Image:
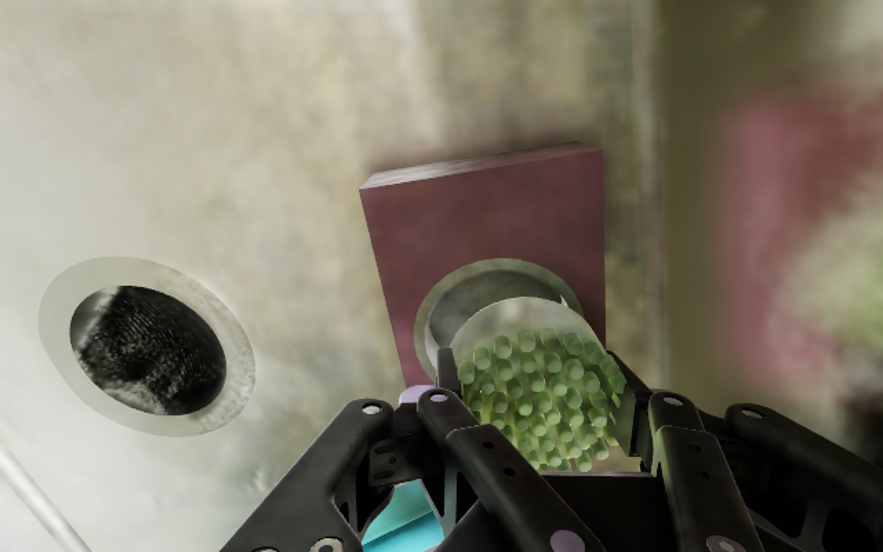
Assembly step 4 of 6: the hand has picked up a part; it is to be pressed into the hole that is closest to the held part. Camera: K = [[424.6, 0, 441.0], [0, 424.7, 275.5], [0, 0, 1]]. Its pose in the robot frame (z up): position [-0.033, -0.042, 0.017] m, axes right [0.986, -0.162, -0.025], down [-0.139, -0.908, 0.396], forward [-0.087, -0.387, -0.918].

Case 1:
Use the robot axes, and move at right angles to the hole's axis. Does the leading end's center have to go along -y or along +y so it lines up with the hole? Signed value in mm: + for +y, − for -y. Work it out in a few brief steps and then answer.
Move right ≈ -6.9 mm, along [1.00, 0.08, 0.00]
Move farther from the camera ≈ -6.8 mm, along [0.08, -1.00, 0.00]
y: -6.9 × 0.08 + -6.8 × -1.0 = 6.2 mm
Answer: 6.2

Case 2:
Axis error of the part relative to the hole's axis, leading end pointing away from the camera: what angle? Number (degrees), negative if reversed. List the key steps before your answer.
If it were straight, the part would be seen about 35° from end-on
It's seen about 36° from end-on
Its tail end leans 36 - 35 = 1° farther from the camera, so its leading end points closer to the camera
Answer: -1

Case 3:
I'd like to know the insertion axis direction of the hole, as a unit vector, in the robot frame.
[0.00, 0.00, -1.00]

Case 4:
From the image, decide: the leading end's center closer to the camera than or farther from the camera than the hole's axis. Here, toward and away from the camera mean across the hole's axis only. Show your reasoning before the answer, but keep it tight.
Leading end at (520, 359), hole at (498, 338)
Gap along the axis ≈ 8.3 mm
Pushed straight in, it lands at (517, 348)
Its miss has a component of 13.6 px farther from the camera
Scale that way ≈ 2.01 px/mm
Offset = 13.6 / 2.01 = 6.8 mm
Answer: farther

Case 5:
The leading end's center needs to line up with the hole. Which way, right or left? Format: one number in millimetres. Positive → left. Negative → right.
6.9

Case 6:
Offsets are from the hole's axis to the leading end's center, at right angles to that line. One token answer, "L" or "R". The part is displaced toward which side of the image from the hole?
R

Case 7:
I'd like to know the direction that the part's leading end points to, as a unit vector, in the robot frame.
[-0.02, 0.01, -1.00]

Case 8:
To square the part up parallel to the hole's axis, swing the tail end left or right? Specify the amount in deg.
left, 1°

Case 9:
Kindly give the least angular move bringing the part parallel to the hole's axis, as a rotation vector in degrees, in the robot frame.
[0, -1, 0]

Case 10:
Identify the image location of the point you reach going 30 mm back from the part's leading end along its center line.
(534, 409)

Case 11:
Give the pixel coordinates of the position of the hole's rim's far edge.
(512, 396)

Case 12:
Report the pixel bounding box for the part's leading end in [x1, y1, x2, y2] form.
[449, 295, 592, 414]

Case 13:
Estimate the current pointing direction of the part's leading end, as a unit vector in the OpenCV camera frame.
[0.00, -0.40, 0.92]
